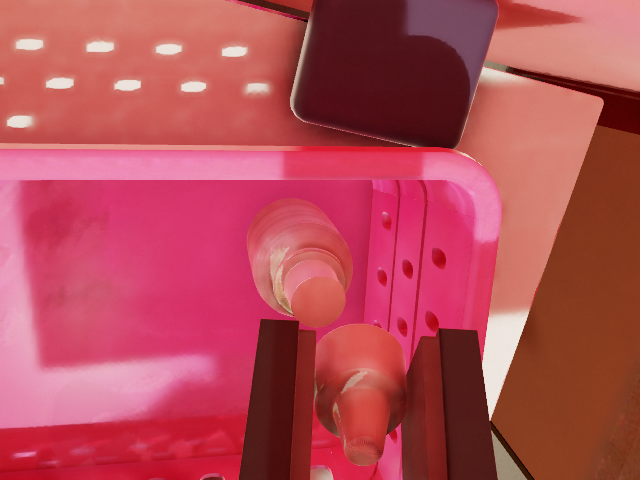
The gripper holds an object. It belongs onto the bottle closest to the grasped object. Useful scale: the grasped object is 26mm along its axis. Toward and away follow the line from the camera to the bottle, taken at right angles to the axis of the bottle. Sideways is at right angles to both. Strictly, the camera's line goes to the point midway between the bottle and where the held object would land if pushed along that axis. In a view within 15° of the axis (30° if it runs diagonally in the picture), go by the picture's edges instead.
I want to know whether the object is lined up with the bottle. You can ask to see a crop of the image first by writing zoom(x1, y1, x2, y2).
zoom(170, 190, 460, 480)
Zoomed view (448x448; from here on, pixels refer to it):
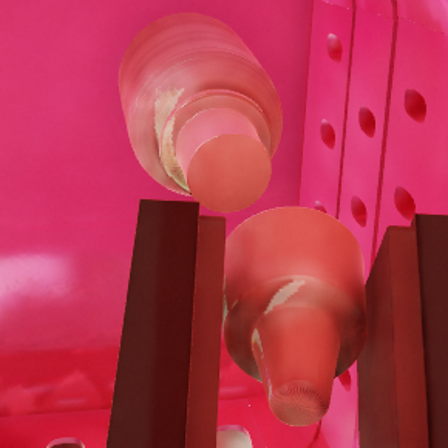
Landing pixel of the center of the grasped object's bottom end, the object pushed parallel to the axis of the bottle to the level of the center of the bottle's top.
(255, 192)
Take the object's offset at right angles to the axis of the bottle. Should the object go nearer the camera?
Yes
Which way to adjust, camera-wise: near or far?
Near.
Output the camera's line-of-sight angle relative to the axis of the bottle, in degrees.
26°
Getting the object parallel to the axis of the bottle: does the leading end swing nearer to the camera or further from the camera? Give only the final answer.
Further
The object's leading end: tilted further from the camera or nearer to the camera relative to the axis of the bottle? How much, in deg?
Nearer, 3°
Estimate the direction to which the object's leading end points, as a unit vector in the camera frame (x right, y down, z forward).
[0.01, -0.45, 0.89]
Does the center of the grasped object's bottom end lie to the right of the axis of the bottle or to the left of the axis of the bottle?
Right
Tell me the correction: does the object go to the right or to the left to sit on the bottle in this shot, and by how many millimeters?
To the left, 2.2 millimeters
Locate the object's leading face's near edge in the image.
(263, 208)
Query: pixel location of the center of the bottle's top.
(229, 173)
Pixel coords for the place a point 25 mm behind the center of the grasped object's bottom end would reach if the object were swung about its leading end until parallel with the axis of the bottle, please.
(344, 375)
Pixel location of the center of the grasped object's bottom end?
(290, 264)
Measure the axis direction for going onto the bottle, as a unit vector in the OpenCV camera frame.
[-0.19, -0.32, 0.93]
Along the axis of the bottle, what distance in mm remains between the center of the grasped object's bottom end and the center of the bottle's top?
22.5 mm
